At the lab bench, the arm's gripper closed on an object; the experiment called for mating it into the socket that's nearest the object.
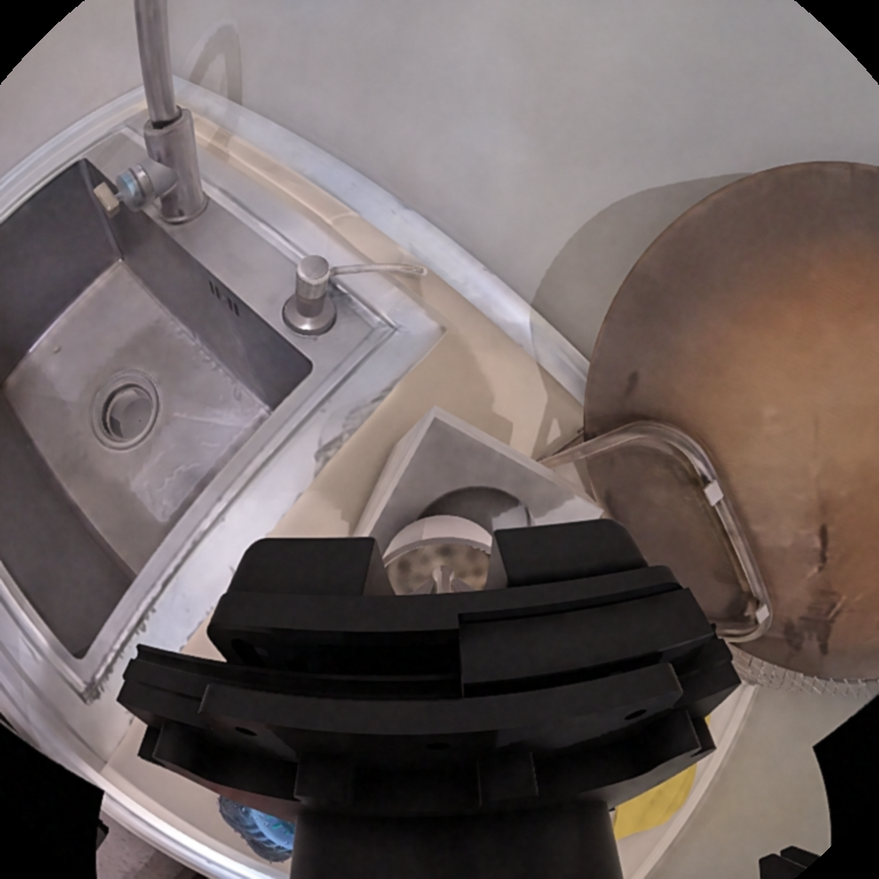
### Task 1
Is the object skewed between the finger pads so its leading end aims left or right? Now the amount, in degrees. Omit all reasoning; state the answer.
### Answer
0°
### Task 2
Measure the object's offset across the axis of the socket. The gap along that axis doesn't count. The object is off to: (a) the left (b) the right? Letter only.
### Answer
a
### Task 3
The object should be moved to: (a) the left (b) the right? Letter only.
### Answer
b
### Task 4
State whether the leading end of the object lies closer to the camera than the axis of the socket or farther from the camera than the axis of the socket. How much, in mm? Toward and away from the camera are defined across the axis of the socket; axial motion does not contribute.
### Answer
9 mm farther
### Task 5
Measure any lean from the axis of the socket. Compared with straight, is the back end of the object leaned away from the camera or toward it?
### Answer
Toward the camera
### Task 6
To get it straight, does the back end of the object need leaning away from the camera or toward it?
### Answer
Away from the camera
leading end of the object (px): (443, 569)
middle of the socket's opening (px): (474, 547)
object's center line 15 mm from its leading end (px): (443, 586)
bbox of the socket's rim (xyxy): [408, 486, 538, 599]
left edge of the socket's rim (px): (409, 554)
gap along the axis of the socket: 2 mm
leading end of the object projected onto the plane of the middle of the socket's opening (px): (442, 566)
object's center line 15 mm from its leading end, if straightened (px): (443, 587)
